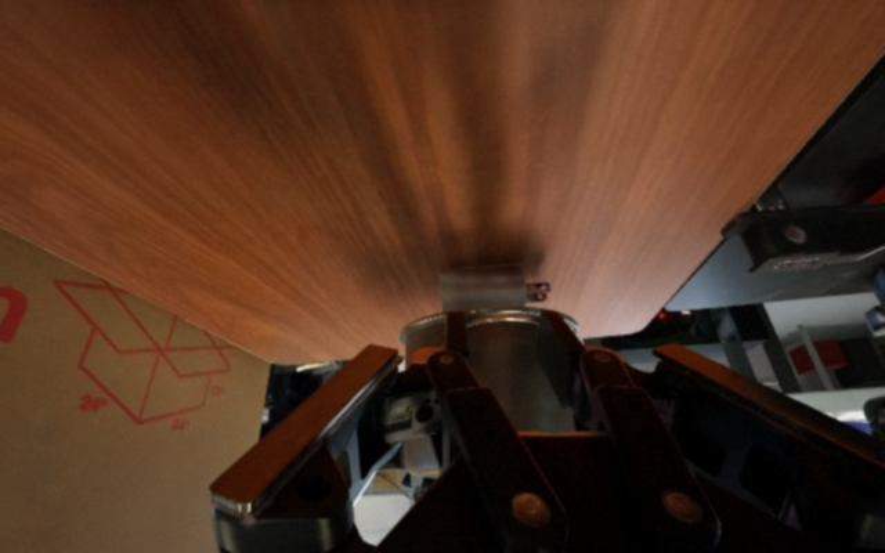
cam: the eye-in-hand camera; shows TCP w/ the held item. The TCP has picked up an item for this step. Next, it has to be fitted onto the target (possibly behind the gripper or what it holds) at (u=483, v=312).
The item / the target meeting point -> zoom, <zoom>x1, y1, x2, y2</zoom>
<zoom>330, 210, 610, 490</zoom>
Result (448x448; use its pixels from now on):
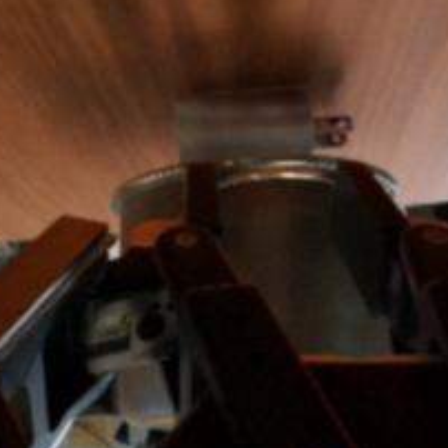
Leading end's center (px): (250, 198)
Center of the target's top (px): (245, 163)
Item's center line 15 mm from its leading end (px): (253, 241)
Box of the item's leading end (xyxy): [110, 151, 396, 228]
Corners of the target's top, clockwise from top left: (176, 152), (316, 141), (307, 173), (182, 182)
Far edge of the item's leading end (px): (253, 227)
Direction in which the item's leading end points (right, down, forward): [-0.03, -0.92, 0.39]
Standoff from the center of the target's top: 15 mm
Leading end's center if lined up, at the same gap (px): (249, 203)
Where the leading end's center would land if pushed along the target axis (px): (246, 157)

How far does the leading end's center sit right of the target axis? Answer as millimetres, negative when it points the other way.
1

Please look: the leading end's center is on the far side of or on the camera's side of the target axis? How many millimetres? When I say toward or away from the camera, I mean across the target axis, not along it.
6 mm to the camera's side

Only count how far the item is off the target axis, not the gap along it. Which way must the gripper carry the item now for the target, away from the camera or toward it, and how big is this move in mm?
Away from the camera, 6 mm.
